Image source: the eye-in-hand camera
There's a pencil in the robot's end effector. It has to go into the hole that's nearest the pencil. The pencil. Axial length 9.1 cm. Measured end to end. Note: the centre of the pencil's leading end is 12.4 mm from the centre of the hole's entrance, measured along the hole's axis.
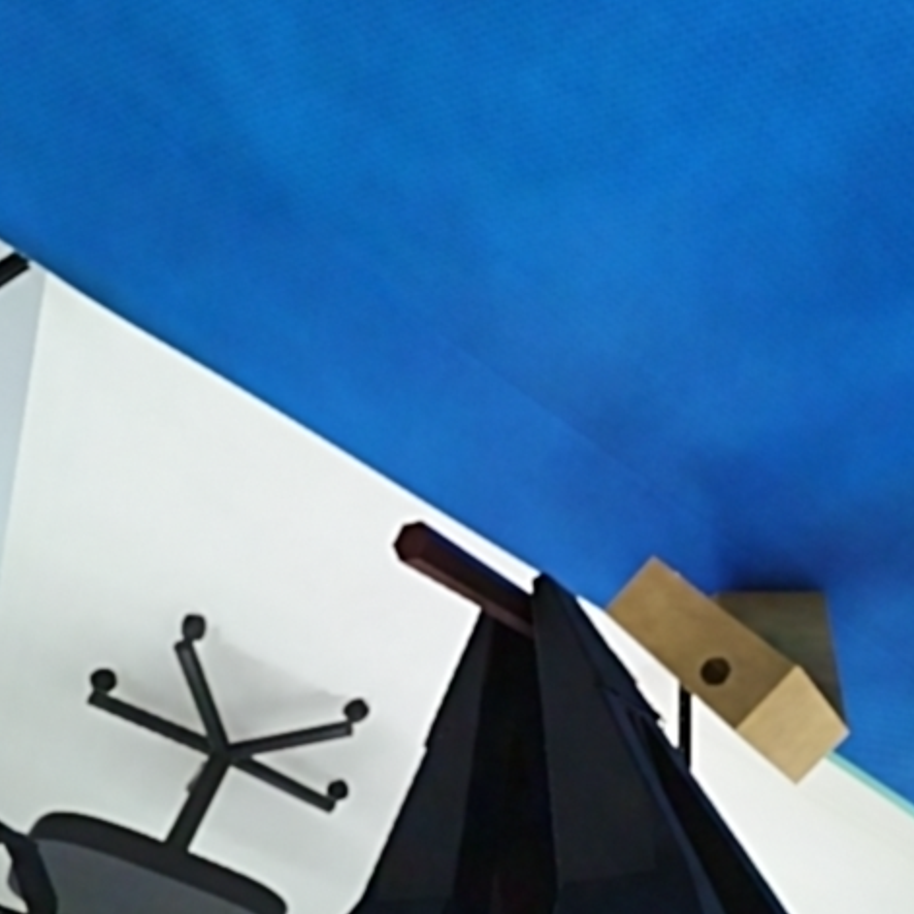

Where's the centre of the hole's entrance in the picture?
(715, 671)

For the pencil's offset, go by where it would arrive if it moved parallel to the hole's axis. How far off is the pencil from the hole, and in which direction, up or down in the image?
3.8 mm down

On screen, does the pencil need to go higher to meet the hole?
Yes

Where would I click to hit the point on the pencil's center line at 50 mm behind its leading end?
(542, 622)

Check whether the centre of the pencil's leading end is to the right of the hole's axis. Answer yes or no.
No

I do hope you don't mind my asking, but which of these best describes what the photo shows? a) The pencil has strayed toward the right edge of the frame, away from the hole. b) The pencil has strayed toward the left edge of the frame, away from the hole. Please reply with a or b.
b

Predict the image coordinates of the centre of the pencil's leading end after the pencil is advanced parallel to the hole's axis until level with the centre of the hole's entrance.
(658, 698)

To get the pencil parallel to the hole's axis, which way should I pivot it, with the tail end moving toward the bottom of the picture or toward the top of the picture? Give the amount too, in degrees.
Up, 7°

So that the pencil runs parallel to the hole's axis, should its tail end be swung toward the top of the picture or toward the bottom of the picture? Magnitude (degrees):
Up, 7°

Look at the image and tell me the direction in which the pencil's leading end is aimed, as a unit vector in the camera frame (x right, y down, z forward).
[0.50, 0.27, 0.82]

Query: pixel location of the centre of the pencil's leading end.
(638, 682)

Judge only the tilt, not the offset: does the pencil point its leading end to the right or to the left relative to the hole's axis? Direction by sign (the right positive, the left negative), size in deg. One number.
-3

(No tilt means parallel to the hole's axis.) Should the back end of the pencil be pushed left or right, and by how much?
Left, 3°

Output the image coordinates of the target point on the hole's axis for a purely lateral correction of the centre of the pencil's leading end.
(697, 653)

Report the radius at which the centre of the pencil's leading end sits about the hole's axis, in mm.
16.1 mm
